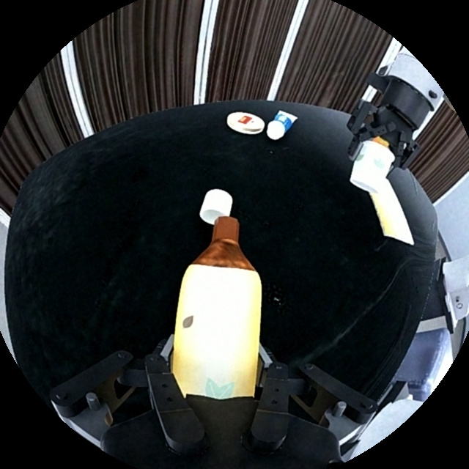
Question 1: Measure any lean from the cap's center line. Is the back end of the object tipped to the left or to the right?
right
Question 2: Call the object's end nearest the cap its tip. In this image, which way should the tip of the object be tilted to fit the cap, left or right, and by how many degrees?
Right, 6 degrees
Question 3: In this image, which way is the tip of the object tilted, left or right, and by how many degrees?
Left, 6 degrees
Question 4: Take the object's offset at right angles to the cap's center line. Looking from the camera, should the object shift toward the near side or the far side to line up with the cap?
Far side
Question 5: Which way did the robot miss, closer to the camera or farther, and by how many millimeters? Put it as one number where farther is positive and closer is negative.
-7.6 mm
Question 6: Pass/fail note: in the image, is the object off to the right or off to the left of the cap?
Off to the right
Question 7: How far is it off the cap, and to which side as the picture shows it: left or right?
13.5 mm to the right
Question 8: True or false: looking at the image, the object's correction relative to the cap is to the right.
False
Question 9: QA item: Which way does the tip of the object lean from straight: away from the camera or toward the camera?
The tip leans 2° toward the camera.
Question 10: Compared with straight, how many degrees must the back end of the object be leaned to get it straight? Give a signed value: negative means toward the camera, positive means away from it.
-2°
